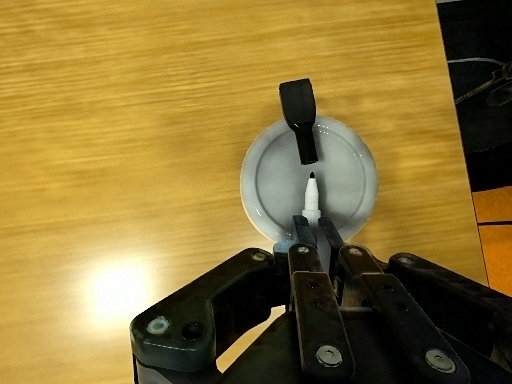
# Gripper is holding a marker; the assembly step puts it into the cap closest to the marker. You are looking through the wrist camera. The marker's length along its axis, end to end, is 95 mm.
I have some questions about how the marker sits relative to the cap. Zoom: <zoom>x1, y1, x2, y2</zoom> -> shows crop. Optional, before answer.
<zoom>270, 130, 370, 230</zoom>
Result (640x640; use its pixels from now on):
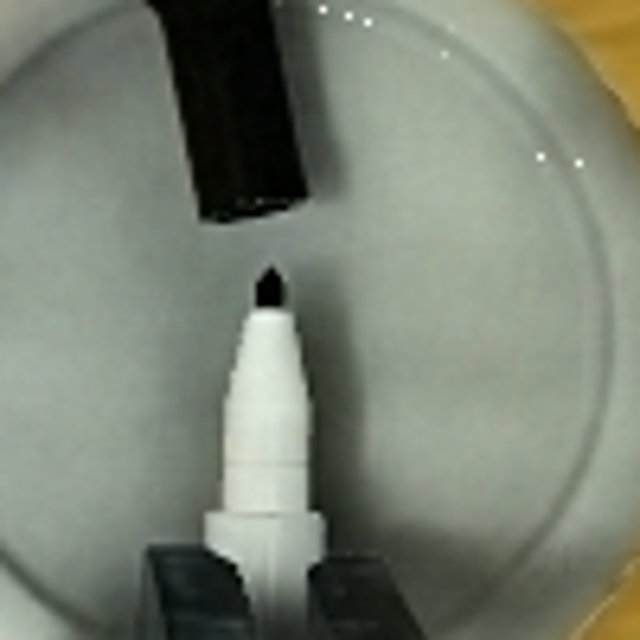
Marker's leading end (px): [271, 264]
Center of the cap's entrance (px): [255, 211]
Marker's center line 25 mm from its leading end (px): [264, 559]
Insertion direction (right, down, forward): [-0.18, -0.98, 0.08]
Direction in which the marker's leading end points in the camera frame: [0.03, -1.00, 0.04]
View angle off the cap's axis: 82 degrees
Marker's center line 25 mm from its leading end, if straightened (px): [329, 554]
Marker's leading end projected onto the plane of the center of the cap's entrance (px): [259, 203]
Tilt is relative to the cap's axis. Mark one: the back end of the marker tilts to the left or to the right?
left
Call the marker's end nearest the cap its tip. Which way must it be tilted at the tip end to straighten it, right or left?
left
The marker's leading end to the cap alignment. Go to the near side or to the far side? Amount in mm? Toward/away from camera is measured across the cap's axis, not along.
Unclear from this view: probably between 6.0 mm to the near side and 12.0 mm to the far side. A closer look or another angle would help.
